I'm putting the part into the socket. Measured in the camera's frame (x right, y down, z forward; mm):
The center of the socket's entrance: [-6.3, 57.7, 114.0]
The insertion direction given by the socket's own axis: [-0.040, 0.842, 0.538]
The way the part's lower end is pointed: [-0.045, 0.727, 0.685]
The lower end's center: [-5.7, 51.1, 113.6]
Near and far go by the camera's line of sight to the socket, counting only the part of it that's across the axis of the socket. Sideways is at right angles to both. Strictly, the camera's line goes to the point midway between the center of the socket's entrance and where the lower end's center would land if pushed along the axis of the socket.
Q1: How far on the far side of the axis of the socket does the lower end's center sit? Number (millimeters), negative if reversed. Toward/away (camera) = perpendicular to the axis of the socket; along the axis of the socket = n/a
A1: 3.2
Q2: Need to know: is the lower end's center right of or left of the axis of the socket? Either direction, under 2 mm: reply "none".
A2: none
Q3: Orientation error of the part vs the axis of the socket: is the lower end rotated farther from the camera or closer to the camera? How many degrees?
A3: 11° farther
